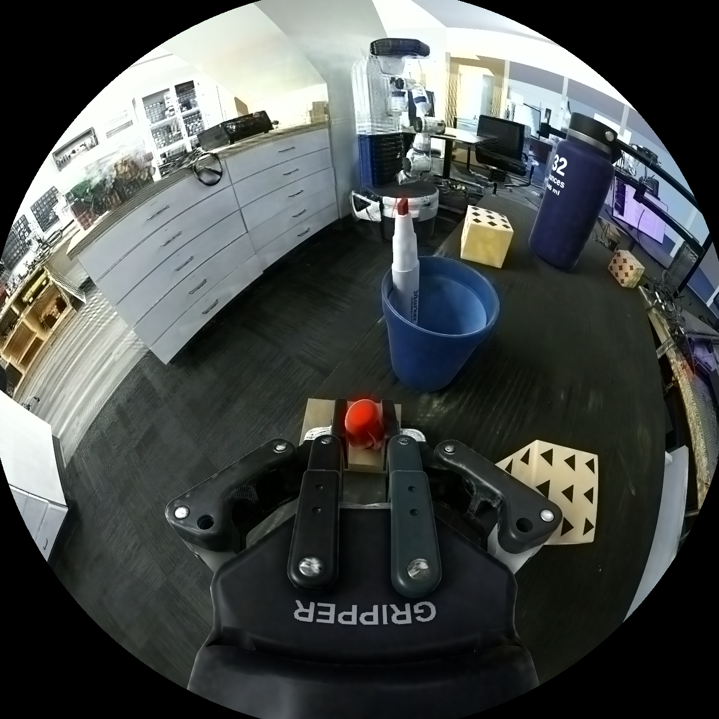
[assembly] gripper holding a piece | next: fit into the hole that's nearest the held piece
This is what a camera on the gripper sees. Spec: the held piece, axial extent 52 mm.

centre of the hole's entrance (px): (366, 433)
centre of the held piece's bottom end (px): (367, 435)
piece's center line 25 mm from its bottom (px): (365, 427)
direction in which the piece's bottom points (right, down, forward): [0.05, 0.46, 0.89]
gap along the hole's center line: 3 mm
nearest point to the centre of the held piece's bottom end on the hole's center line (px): (366, 432)
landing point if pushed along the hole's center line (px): (367, 437)

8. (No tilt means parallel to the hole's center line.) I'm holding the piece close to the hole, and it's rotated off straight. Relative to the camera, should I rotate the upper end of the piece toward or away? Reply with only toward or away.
away

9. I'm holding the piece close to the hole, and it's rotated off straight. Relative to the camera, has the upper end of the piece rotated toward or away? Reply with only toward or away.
toward

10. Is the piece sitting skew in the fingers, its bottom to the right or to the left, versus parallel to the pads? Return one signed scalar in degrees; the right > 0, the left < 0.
3

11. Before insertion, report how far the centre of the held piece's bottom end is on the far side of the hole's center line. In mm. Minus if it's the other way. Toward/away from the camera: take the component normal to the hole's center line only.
-2

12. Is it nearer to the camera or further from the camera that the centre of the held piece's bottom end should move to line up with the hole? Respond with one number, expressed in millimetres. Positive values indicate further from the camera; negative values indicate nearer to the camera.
2
